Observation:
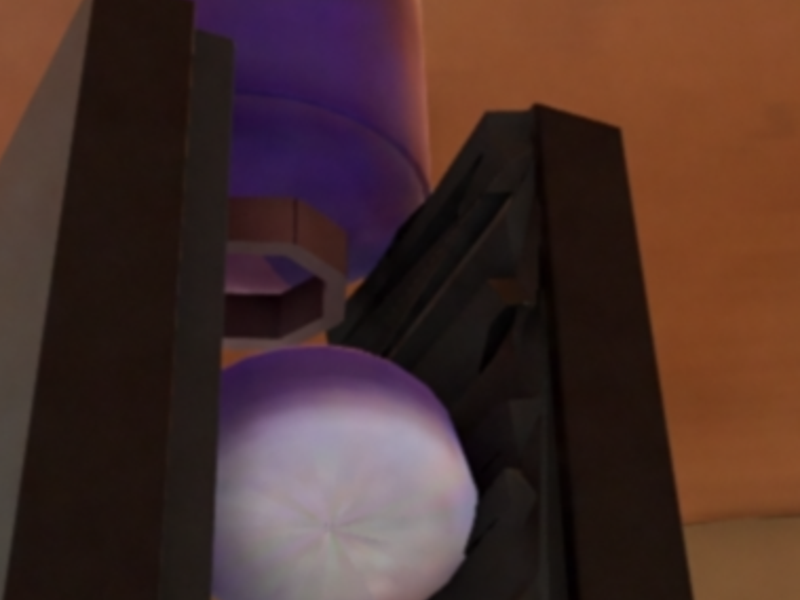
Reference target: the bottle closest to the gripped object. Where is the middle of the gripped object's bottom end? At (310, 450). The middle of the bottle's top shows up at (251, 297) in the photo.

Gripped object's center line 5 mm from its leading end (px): (322, 505)
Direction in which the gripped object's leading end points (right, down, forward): [-0.18, -0.42, 0.89]
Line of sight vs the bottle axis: 55°
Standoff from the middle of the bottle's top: 17.9 mm
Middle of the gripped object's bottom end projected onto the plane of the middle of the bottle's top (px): (311, 208)
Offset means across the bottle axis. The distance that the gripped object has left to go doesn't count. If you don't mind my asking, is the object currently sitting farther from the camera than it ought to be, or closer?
closer
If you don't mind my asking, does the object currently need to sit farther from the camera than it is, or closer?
farther
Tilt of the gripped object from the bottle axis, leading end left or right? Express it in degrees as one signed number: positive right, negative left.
-8
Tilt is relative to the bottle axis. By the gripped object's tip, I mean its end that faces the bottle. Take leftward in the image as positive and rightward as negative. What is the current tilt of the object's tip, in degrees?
8°
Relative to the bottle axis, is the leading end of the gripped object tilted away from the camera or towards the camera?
Away
